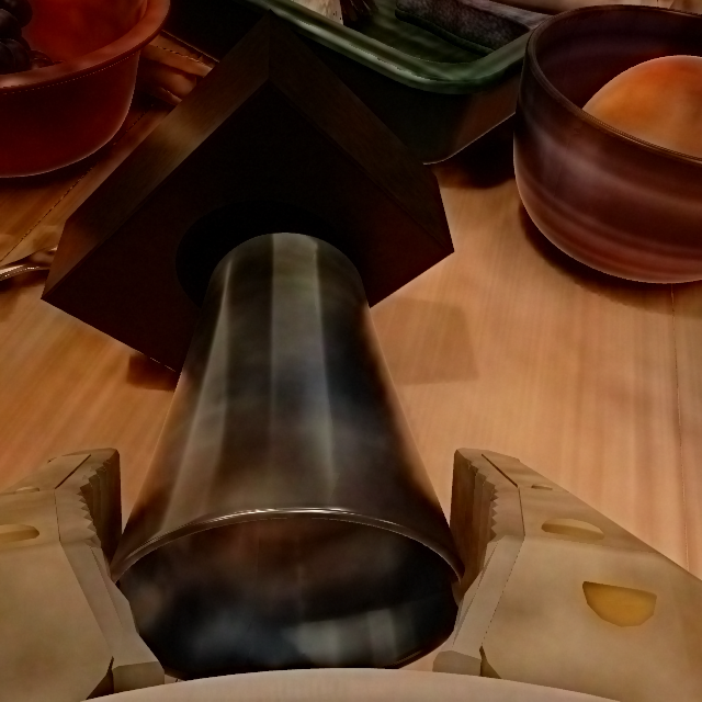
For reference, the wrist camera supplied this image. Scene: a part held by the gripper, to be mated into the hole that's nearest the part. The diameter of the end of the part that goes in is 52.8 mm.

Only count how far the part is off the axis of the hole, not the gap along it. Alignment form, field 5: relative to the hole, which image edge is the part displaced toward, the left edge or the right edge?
Right edge
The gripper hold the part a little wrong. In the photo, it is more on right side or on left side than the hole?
Right side
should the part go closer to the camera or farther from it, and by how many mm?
closer to the camera, 5.3 mm
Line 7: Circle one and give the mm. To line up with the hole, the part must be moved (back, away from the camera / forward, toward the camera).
Forward, toward the camera, 5.3 mm
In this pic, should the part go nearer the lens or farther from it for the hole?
Nearer
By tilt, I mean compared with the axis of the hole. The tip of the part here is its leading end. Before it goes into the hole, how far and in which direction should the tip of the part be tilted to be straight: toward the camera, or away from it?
6° toward the camera
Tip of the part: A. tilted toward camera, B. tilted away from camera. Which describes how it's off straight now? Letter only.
B
